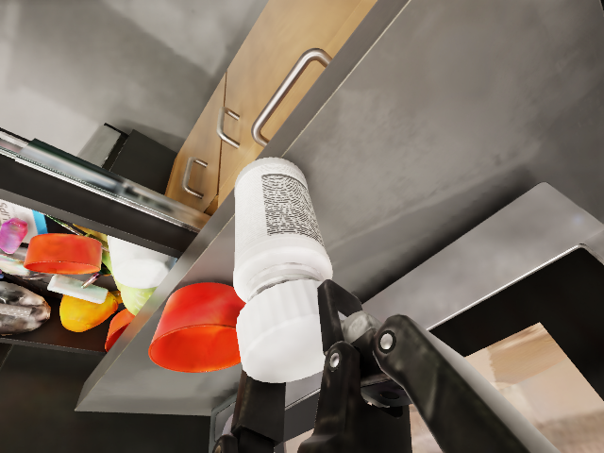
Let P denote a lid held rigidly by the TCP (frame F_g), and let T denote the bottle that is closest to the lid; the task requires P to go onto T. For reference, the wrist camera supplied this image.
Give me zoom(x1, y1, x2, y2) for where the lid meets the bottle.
zoom(210, 200, 400, 390)
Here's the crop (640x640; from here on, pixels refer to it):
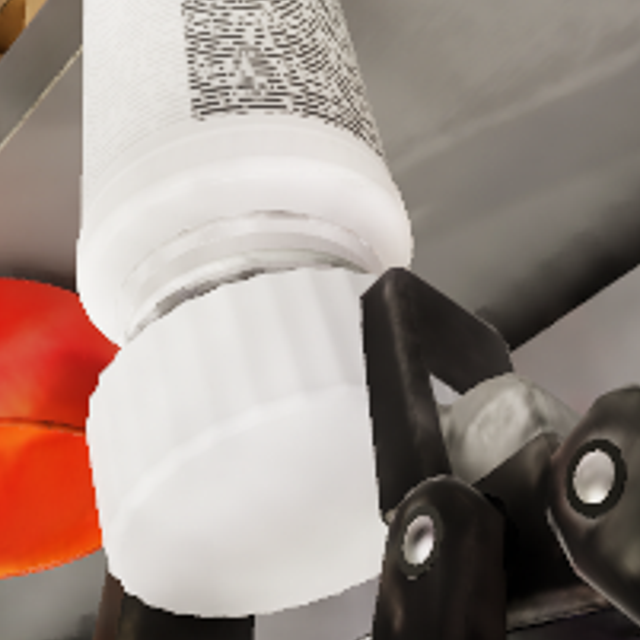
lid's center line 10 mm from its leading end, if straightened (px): (279, 459)
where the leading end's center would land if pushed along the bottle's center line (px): (263, 356)
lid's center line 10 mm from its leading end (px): (286, 454)
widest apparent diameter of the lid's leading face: 364 px
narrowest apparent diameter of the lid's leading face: 210 px
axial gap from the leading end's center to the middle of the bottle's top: 6 mm

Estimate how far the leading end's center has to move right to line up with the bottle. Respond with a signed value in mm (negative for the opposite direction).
-1
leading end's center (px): (269, 392)
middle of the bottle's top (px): (259, 355)

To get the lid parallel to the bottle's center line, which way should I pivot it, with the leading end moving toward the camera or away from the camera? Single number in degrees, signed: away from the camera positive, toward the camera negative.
-5

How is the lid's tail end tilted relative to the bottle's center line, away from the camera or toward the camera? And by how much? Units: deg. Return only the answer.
toward, 5°

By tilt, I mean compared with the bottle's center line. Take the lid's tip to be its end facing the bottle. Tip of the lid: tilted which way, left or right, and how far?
6° to the left

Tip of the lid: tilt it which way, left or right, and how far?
6° to the right
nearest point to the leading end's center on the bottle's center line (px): (265, 392)
